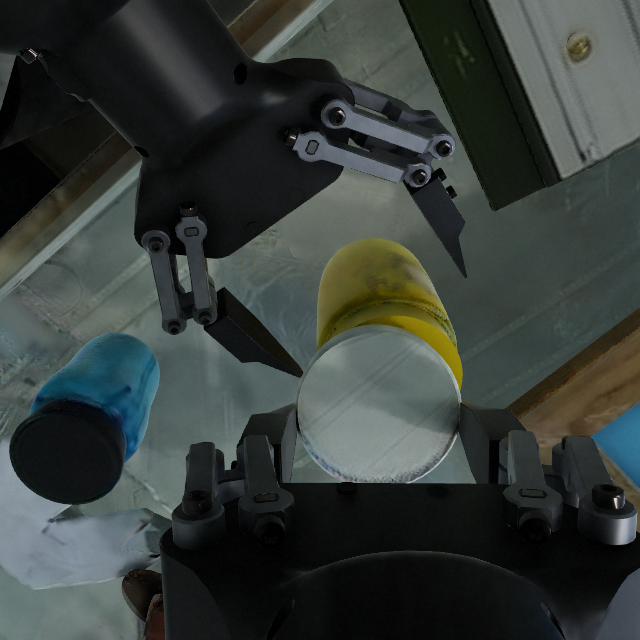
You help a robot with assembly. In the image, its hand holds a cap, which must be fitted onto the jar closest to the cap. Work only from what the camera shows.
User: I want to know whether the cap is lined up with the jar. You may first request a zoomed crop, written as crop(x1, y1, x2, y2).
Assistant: crop(160, 150, 510, 500)
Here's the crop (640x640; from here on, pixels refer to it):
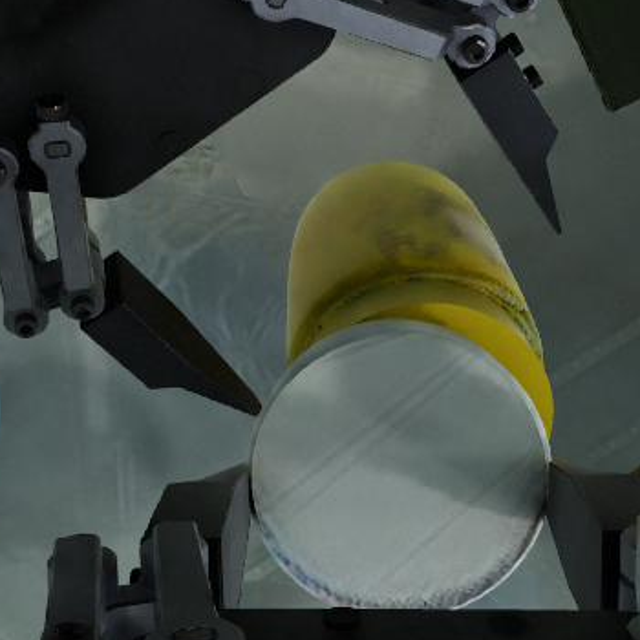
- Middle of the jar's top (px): (424, 420)
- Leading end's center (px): (394, 454)
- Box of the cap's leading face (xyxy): [256, 318, 535, 585]
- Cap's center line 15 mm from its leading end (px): (397, 478)
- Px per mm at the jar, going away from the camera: 4.2
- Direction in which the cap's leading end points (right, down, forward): [0.05, -0.18, 0.98]
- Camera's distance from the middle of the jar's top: 24.5 cm
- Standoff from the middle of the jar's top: 7.1 mm
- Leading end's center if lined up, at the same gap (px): (428, 437)
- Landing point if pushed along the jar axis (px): (392, 437)
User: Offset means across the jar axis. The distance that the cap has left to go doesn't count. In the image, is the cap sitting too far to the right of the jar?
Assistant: No
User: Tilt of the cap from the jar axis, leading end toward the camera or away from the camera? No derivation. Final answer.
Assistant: Away
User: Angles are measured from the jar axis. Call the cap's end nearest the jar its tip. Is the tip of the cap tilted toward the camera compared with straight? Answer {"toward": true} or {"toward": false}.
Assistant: {"toward": false}
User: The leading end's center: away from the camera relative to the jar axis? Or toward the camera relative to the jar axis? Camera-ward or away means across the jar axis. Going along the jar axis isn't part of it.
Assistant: Away
